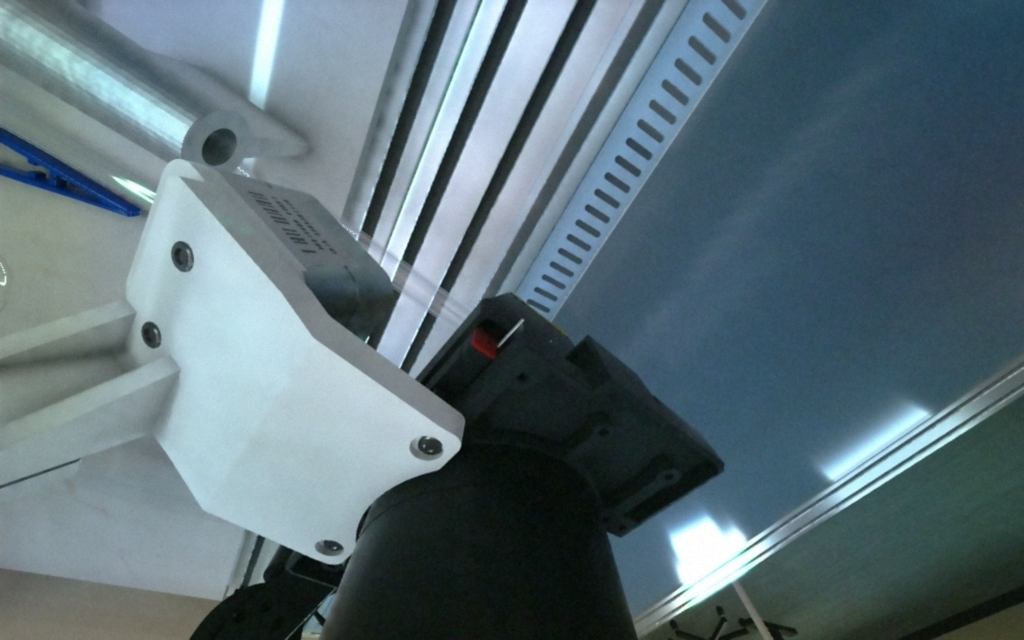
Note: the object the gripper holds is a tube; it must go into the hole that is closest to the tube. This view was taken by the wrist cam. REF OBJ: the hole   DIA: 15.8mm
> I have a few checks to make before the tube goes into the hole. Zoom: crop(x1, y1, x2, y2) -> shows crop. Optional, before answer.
crop(170, 90, 320, 240)
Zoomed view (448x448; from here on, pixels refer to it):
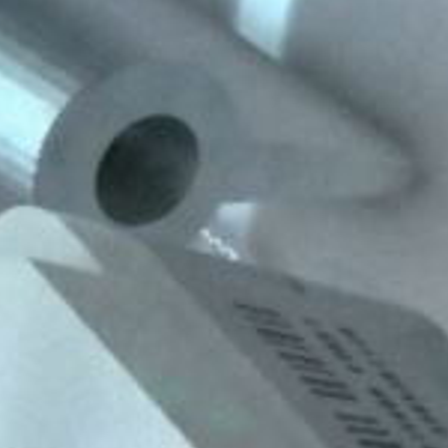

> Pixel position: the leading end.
[311, 293]

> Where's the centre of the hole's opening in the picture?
[149, 171]

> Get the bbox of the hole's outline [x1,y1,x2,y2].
[94, 114, 199, 226]

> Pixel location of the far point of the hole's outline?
[186, 195]

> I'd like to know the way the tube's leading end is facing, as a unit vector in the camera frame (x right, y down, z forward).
[-0.76, -0.56, -0.31]

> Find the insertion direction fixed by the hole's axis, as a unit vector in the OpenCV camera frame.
[-0.80, -0.52, -0.31]

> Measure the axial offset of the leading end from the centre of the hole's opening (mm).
20

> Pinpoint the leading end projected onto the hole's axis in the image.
[313, 275]

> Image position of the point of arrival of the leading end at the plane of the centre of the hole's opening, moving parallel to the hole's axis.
[149, 192]

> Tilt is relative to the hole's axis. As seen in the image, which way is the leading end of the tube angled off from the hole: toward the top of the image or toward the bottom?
top

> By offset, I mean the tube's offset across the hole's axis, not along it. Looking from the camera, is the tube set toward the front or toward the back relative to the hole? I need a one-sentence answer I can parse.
It is set toward the back.

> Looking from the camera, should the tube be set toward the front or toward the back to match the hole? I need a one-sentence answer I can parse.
It should be set toward the front.
